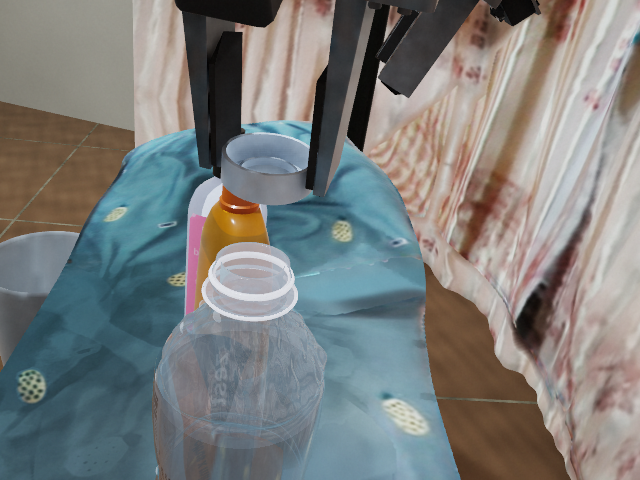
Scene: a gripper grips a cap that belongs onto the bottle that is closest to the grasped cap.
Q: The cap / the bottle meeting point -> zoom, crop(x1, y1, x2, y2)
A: crop(160, 140, 400, 380)
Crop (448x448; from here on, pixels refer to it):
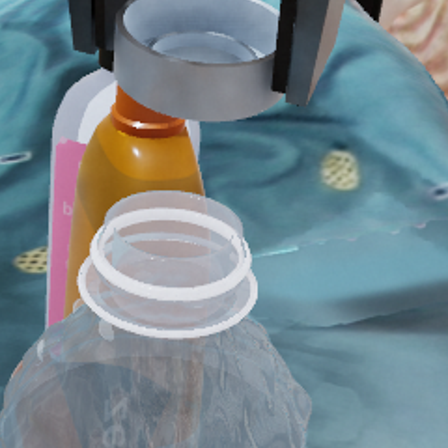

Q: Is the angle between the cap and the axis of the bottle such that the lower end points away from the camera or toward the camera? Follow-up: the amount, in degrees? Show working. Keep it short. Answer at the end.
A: If it were straight, the cap would be seen about 67° from end-on
It's seen about 61° from end-on
Its tail end leans 67 - 61 = 6° toward the camera, so its lower end points away from the camera
Final answer: away, 6 degrees

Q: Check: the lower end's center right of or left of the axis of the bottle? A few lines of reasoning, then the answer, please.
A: Lower end at (200, 78), bottle at (174, 224)
Gap along the axis ≈ 36.2 mm
Pushed straight on, it lands at (184, 233)
Its miss has a component of 11.0 px right
Scale that way ≈ 4.66 px/mm
Offset = 11.0 / 4.66 = 2.4 mm
Final answer: right

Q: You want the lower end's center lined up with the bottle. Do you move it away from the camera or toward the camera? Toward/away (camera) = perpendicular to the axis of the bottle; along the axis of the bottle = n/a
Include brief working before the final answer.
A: Lower end at (200, 78), bottle at (174, 224)
Gap along the axis ≈ 36.2 mm
Pushed straight on, it lands at (184, 233)
Its miss has a component of 8.0 px toward the camera
Scale that way ≈ 2.42 px/mm
Offset = 8.0 / 2.42 = 3.3 mm
Final answer: away

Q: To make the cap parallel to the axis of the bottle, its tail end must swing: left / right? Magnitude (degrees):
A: 0 degrees
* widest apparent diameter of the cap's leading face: 173 px
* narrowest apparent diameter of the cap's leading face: 84 px
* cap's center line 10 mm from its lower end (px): (204, 33)
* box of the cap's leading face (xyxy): [113, 38, 285, 124]
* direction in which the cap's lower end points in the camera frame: [-0.13, 0.82, 0.56]
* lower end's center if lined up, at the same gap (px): (189, 71)
